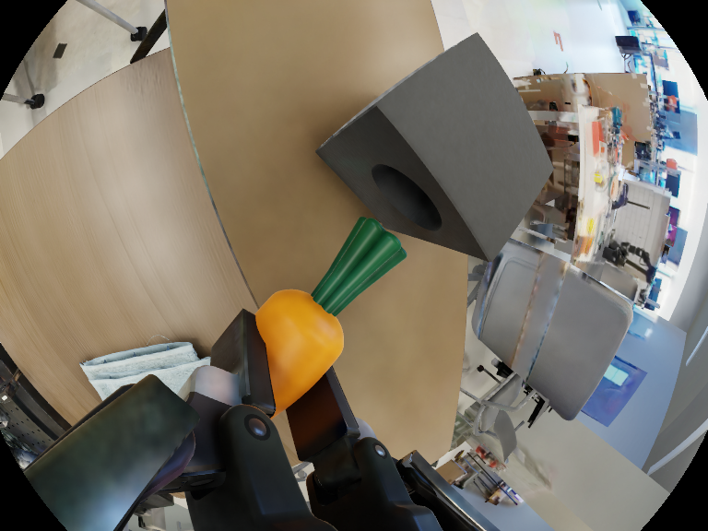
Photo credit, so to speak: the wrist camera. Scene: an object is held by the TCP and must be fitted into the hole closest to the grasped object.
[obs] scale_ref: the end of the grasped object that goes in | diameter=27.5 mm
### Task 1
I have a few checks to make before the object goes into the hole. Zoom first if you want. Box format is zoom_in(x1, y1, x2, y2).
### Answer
zoom_in(180, 70, 500, 390)
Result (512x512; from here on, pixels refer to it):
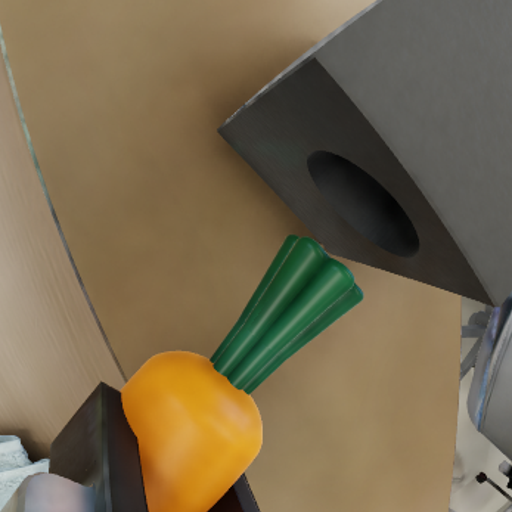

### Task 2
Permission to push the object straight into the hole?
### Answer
No. Move the object 3.0 mm left and 3.5 mm closer to the camera. Then slide it straight in.

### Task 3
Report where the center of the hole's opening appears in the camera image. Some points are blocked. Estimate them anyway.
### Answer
(361, 206)

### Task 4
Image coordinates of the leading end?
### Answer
(330, 261)

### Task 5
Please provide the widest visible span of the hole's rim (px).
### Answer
147 px

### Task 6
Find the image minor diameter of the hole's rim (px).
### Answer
50 px

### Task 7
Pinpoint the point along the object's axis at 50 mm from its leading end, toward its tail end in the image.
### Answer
(172, 442)

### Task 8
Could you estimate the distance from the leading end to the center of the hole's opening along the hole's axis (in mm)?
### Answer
12.1 mm

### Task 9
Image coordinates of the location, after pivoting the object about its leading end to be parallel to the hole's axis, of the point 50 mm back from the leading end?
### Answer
(167, 436)

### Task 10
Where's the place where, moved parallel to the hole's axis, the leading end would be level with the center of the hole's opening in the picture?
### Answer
(368, 220)
